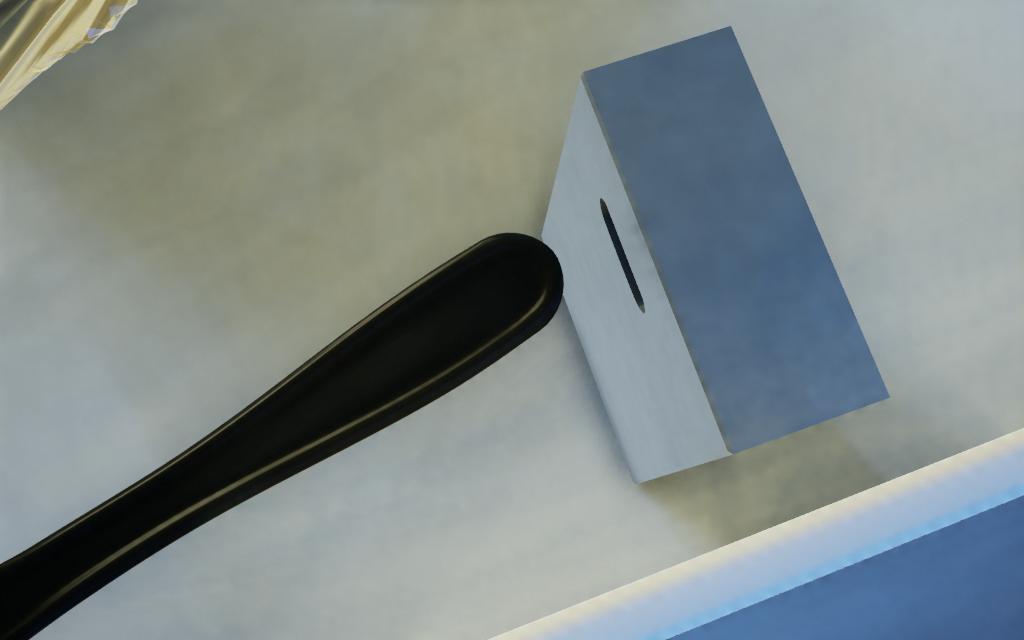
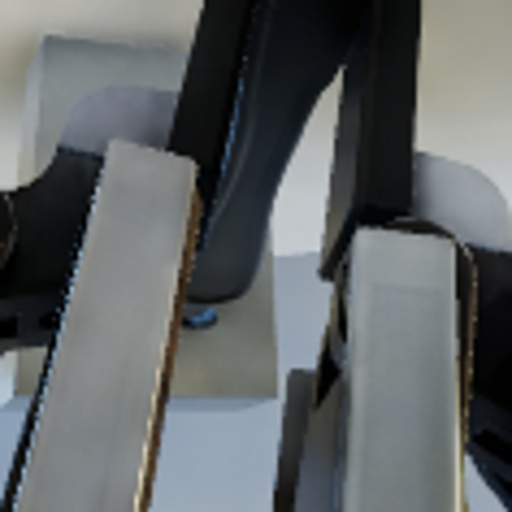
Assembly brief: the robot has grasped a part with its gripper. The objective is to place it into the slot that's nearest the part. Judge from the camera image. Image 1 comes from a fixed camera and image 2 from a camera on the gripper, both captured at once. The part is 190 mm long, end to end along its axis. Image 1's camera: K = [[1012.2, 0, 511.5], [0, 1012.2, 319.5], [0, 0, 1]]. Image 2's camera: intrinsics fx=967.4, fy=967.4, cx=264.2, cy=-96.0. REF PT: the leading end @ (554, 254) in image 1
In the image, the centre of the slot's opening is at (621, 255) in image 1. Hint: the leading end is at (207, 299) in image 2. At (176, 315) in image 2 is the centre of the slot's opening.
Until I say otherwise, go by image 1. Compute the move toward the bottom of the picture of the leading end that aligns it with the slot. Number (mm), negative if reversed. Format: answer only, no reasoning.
3.9

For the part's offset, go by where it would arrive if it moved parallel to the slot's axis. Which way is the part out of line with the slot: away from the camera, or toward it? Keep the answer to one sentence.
It is out of line away from the camera.

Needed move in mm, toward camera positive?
2.6 mm

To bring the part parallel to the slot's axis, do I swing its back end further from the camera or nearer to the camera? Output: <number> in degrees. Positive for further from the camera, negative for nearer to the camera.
-2

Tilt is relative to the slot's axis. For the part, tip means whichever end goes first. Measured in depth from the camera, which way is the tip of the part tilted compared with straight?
Toward the camera

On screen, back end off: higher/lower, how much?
Lower, 15°
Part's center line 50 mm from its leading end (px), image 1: (316, 412)
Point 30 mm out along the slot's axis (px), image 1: (459, 310)
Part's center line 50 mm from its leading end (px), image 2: (229, 224)
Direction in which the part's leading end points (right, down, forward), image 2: [-0.13, 0.62, 0.77]
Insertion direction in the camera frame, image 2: [-0.38, 0.52, 0.76]
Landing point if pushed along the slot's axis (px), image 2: (193, 308)
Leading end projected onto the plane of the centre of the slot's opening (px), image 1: (611, 235)

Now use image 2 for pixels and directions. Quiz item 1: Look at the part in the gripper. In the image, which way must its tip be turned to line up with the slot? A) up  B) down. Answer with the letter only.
A

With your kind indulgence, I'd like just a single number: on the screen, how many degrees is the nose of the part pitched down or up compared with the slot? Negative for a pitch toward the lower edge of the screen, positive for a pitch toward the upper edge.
-5°
